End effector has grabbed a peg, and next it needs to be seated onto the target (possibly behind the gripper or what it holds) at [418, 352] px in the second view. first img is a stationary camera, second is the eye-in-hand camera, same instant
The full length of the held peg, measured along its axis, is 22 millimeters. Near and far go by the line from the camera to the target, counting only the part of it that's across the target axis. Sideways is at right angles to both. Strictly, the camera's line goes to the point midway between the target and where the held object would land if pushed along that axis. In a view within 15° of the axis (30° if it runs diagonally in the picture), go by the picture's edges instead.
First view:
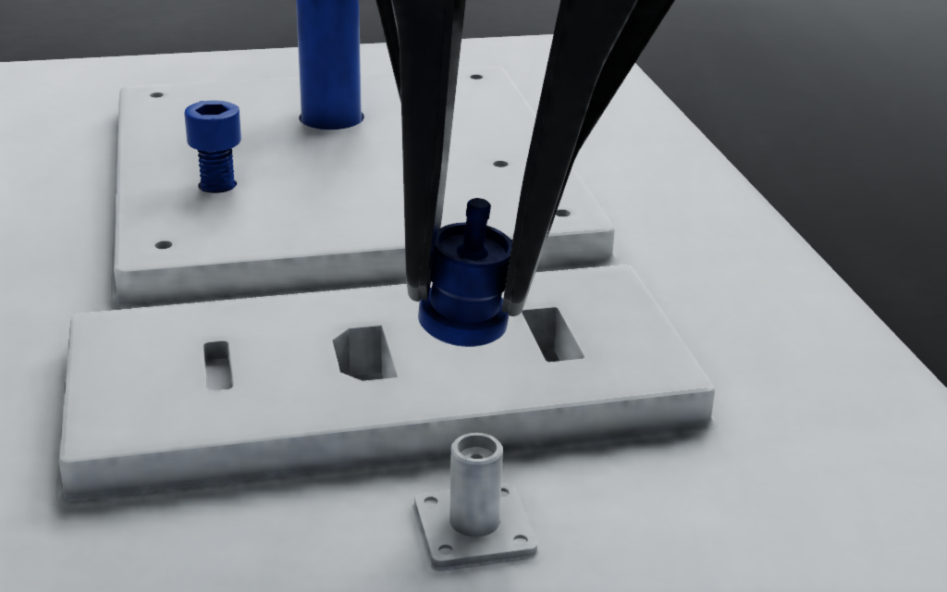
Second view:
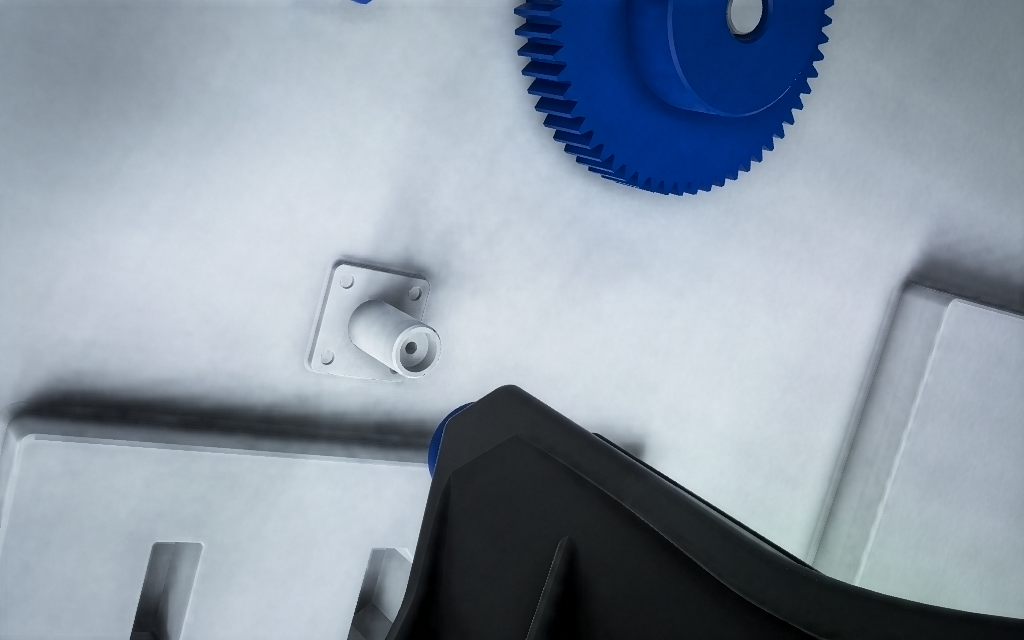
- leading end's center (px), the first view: x=462, y=322
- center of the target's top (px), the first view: x=477, y=446
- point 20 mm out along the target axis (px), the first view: x=480, y=340
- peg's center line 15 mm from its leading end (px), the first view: x=473, y=240
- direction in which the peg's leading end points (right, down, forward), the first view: [-0.12, 0.83, 0.54]
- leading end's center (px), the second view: x=473, y=450
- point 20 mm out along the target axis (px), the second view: x=491, y=394
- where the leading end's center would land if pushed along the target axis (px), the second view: x=408, y=407
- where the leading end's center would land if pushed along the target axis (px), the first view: x=460, y=417
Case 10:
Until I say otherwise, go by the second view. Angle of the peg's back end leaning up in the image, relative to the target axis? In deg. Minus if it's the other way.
2
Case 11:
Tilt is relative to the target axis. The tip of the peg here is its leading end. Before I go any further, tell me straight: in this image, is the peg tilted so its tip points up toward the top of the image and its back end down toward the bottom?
No
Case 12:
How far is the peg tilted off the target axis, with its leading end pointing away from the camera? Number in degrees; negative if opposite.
6
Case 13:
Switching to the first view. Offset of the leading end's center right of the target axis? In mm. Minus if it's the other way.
-2.9
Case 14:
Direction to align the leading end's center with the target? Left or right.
right
